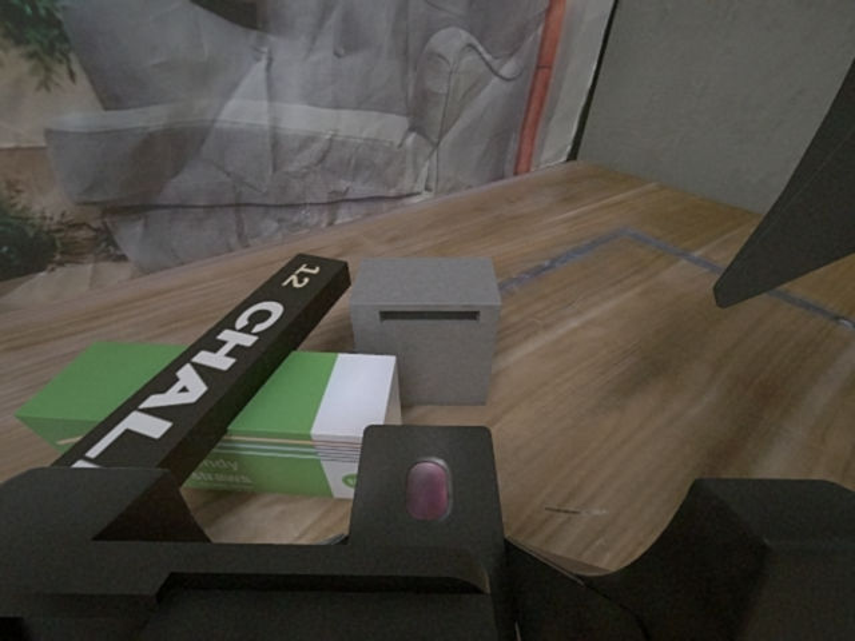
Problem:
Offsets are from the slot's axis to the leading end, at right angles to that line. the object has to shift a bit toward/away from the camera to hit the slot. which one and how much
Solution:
toward, 9.4 mm
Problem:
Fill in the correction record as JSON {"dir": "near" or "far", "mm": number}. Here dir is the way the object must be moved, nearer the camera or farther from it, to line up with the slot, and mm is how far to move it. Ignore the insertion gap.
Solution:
{"dir": "near", "mm": 9.4}
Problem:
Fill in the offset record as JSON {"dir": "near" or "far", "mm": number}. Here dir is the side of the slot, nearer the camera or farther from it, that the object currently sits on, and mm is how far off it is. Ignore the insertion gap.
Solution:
{"dir": "far", "mm": 9.4}
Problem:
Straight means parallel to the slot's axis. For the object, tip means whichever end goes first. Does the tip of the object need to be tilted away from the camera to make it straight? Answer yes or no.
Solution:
yes
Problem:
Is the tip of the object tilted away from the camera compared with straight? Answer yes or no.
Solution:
no
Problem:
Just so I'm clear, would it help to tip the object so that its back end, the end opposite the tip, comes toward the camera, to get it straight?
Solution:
Yes
